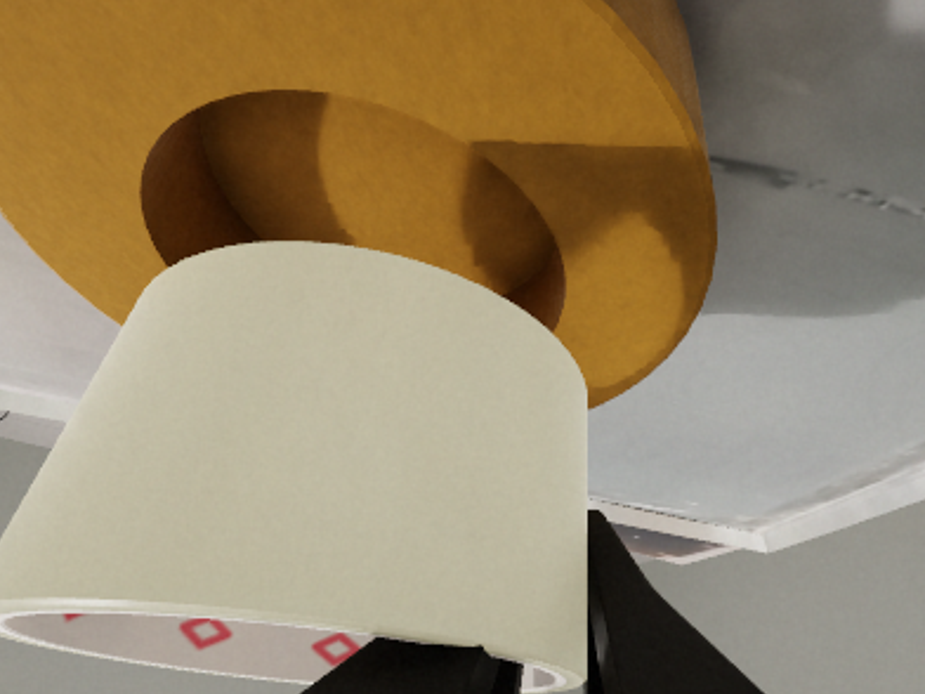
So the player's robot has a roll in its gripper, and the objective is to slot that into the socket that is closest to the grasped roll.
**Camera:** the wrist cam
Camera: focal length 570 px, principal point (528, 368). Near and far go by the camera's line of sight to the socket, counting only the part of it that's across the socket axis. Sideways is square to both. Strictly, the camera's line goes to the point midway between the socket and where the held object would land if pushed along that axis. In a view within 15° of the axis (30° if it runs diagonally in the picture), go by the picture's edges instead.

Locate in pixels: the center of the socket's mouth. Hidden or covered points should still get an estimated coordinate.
(365, 282)
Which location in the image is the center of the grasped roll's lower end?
(374, 396)
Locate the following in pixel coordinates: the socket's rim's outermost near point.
(405, 113)
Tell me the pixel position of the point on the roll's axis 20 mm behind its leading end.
(351, 491)
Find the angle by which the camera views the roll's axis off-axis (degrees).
61.4
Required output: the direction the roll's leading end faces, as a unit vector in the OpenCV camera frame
[0.06, -0.83, 0.55]
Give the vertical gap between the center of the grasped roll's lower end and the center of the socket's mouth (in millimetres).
24.8
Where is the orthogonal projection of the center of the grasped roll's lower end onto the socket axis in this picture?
(335, 379)
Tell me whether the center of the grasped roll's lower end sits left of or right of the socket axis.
right
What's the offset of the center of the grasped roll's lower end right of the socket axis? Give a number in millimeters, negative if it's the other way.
8.1
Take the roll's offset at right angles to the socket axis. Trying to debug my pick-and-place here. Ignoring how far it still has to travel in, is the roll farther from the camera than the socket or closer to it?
Farther
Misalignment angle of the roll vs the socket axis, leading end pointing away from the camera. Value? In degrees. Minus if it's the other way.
0.4
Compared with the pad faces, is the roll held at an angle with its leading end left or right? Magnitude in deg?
0.3 deg left
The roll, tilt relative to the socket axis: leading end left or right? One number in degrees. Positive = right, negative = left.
-0.7
